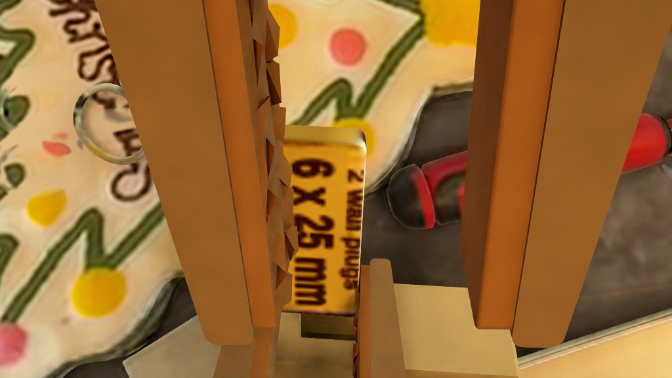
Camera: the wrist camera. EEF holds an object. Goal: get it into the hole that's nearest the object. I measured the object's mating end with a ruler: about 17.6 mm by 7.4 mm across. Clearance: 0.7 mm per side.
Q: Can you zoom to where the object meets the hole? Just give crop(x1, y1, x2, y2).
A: crop(160, 58, 480, 378)
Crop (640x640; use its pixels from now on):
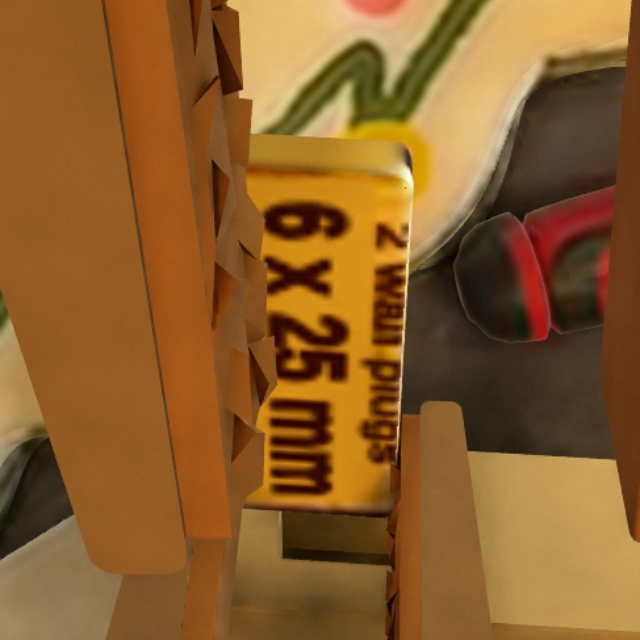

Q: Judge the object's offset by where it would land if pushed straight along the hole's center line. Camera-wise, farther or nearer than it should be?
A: Nearer

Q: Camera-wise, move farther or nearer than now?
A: Farther

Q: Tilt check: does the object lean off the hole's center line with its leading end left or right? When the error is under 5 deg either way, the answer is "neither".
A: neither

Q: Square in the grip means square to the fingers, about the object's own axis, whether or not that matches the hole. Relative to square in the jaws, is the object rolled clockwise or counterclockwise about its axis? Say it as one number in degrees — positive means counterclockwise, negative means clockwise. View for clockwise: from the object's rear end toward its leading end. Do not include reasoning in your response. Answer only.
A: -1

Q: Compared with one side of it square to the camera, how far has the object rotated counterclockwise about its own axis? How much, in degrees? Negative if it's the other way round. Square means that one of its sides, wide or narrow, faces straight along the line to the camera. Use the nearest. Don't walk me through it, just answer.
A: -3

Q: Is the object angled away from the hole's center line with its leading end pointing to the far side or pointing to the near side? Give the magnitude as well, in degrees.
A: 13 deg to the near side

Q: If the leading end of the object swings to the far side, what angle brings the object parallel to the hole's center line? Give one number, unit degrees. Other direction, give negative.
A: 13

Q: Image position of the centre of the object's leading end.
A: (314, 494)

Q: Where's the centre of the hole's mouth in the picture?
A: (359, 531)

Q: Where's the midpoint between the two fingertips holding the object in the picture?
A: (317, 441)

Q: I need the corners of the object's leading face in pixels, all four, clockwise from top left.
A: (238, 467), (395, 477), (394, 522), (230, 512)

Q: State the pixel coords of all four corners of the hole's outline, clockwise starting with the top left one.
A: (280, 494), (441, 504), (440, 569), (273, 558)

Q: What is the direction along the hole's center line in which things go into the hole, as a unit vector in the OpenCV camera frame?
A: [-0.02, 0.72, 0.69]

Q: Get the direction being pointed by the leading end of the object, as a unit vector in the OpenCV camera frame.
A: [-0.04, 0.85, 0.52]

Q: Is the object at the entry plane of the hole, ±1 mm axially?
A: no

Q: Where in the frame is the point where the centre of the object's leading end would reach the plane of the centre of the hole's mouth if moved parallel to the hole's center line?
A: (314, 544)

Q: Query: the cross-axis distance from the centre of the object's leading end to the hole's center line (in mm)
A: 5
